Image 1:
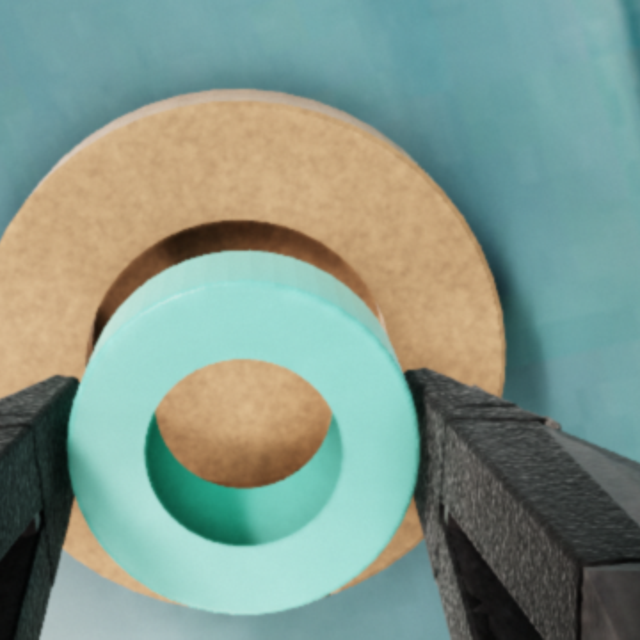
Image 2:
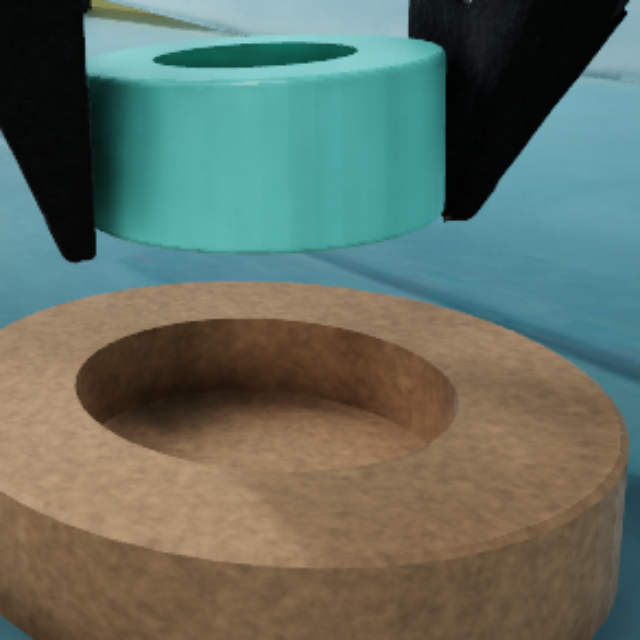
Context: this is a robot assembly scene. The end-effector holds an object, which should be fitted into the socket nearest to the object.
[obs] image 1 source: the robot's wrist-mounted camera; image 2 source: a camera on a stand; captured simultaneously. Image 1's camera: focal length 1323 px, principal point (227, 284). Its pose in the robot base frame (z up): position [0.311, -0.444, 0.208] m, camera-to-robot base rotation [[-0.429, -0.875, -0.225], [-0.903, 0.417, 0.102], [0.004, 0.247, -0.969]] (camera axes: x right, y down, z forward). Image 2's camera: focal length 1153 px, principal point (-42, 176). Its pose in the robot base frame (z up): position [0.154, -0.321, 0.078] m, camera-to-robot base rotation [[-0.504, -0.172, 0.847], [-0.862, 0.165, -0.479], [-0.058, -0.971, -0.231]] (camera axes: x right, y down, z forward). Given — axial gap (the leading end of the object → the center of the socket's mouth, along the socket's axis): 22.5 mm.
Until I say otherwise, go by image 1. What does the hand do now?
Move the object 2 mm farther from the camera. Then slide it straight in.
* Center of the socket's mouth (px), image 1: (238, 369)
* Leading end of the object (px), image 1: (243, 405)
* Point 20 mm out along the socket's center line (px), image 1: (240, 414)
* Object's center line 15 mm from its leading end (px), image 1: (243, 442)
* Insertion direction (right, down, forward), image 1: [0.00, -0.25, 0.97]
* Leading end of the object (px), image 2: (256, 206)
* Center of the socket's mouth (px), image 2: (259, 383)
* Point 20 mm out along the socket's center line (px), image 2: (259, 231)
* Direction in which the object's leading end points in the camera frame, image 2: [0.08, 0.97, 0.21]
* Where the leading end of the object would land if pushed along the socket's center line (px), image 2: (256, 375)
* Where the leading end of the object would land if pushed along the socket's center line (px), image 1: (241, 355)
